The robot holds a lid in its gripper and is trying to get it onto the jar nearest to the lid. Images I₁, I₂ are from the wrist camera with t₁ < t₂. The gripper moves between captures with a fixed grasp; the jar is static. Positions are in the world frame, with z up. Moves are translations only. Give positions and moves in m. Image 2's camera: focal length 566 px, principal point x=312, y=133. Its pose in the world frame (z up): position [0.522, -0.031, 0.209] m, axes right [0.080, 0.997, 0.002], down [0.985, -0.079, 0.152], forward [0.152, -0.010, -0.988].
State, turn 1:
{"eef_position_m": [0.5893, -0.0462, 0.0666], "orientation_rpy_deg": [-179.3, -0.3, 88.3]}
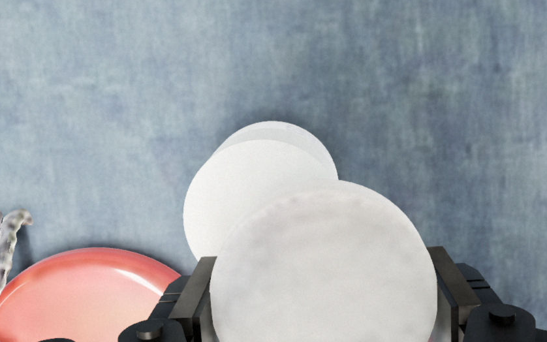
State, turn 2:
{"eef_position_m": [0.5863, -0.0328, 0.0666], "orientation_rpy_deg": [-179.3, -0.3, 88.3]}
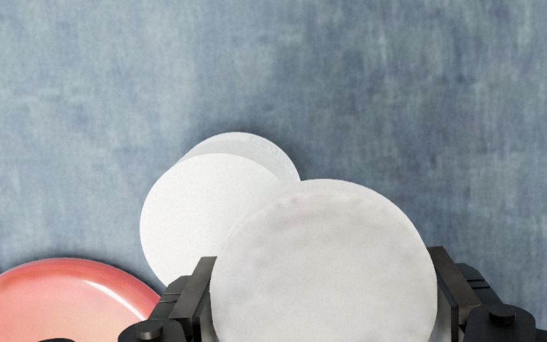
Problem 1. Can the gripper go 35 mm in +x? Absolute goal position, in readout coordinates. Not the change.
[0.6213, -0.0328, 0.0666]
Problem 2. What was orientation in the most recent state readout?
[-179.3, -0.3, 88.3]
